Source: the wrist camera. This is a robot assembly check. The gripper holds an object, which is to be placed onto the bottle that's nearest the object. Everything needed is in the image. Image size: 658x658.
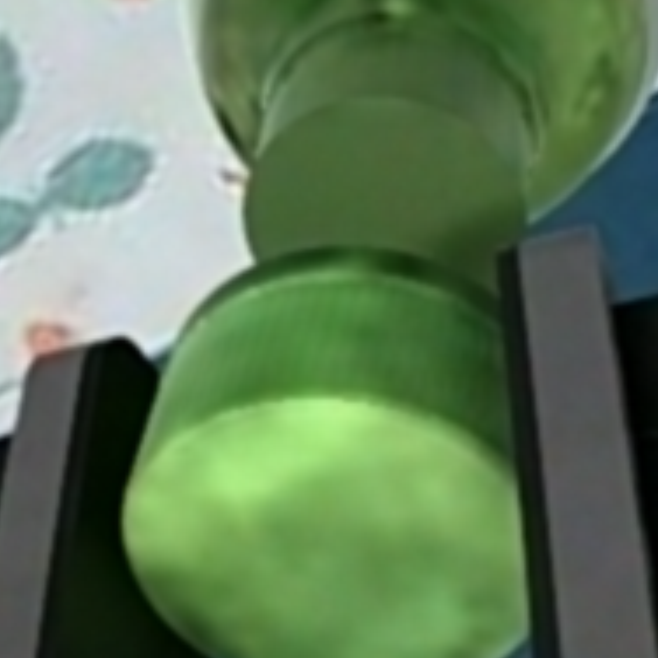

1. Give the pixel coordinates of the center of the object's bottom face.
(361, 411)
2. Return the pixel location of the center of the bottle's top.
(383, 226)
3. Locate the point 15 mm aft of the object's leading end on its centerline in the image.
(338, 551)
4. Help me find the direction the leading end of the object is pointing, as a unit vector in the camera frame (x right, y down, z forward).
[0.11, -0.60, 0.80]
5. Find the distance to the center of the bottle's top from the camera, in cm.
11.4 cm
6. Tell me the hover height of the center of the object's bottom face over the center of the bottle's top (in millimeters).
21 mm
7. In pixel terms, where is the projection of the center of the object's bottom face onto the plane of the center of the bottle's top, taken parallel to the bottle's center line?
(386, 260)
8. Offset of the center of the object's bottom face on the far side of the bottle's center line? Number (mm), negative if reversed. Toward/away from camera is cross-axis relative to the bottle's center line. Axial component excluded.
4
